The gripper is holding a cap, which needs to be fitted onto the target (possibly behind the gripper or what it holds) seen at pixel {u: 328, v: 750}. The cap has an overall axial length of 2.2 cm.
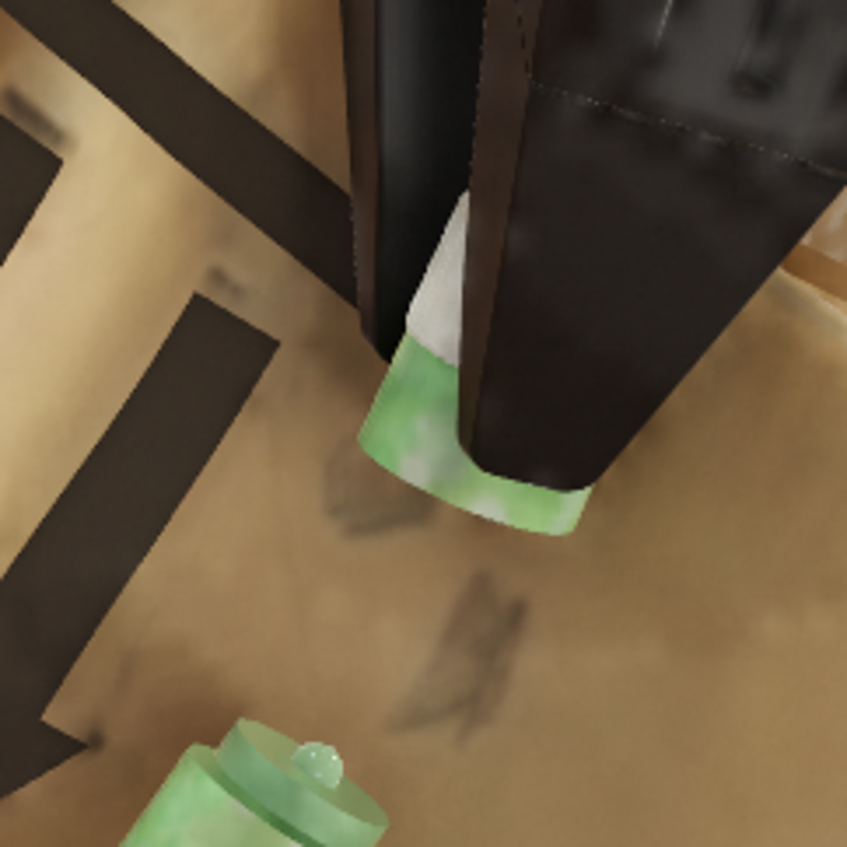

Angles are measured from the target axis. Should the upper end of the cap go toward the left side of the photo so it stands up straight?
No

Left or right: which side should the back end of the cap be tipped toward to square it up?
Right

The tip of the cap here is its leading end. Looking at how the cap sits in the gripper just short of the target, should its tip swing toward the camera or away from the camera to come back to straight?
Its tip should swing 5° toward the camera.

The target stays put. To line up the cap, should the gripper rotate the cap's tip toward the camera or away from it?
Rotate the tip 5° toward the camera.

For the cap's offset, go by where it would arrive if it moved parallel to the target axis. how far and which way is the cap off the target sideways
3.0 mm left

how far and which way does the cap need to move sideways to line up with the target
3.0 mm right

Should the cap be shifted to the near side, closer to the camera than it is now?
Yes

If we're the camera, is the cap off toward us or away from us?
away from us

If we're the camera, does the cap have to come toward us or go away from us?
toward us
